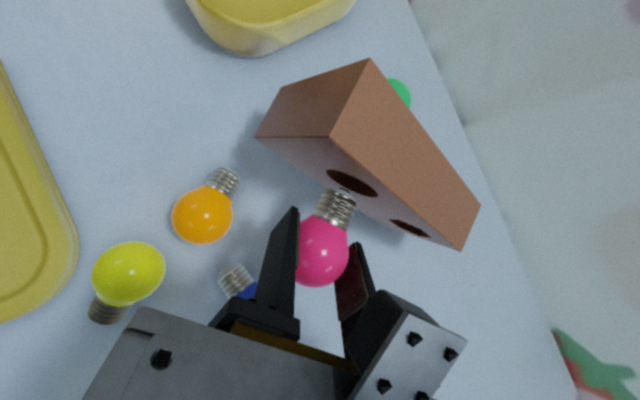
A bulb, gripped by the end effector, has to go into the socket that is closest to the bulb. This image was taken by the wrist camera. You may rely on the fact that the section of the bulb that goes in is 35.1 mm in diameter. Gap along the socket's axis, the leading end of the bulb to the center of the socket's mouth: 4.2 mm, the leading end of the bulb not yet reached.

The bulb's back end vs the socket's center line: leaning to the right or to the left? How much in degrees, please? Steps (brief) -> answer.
Leading end at [345, 189]
50 mm back along its center line: [311, 258]
If it were straight, that would be at [310, 258]
The difference has a component of 1.1 px to the right
At about 1.57 px/mm, that's 1.1 / 1.57 = 0.7 mm
Its back end leans asin(0.7 / 50) = 1° that way, so its leading end points to the left
Answer: Right, 1°
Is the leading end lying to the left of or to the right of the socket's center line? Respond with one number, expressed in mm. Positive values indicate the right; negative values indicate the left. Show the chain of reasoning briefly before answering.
Leading end at [345, 189], socket at [351, 184]
Gap along the axis ≈ 4.2 mm
Pushed straight in, it lands at [348, 183]
Its miss has a component of 3.3 px to the left
Scale that way ≈ 1.53 px/mm
Offset = 3.3 / 1.53 = 2.2 mm
Answer: -2.2
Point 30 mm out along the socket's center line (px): [330, 225]
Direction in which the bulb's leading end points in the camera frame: [0.44, -0.89, 0.11]
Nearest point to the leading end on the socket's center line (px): [348, 189]
